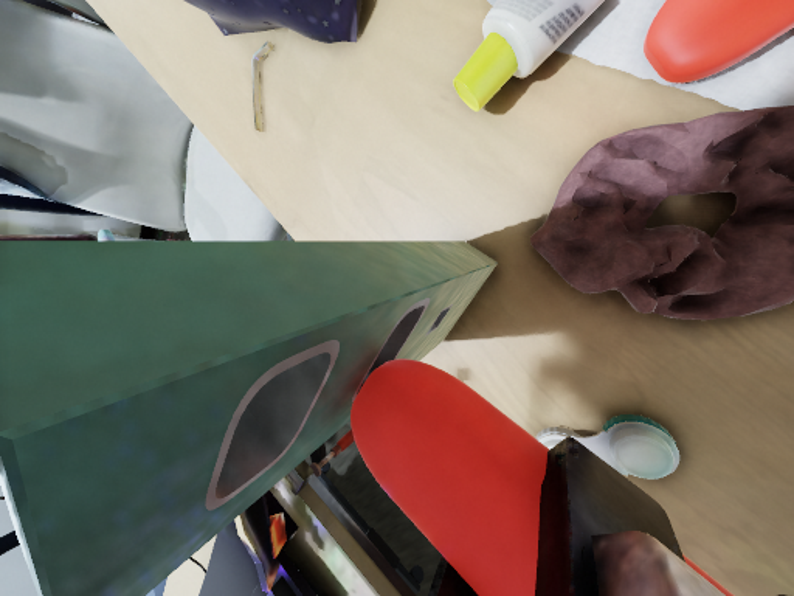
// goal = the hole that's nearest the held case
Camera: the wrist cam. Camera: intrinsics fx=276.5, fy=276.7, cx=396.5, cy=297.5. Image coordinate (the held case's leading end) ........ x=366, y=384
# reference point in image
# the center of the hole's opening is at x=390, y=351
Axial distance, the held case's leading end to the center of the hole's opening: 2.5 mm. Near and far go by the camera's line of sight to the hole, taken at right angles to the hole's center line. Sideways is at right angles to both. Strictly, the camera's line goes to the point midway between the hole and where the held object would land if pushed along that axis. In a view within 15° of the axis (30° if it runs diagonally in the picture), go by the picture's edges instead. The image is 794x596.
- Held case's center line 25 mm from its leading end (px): x=432, y=445
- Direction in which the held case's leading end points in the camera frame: [-0.76, -0.58, 0.30]
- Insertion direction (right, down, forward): [-0.74, -0.59, 0.32]
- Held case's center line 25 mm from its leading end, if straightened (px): x=431, y=446
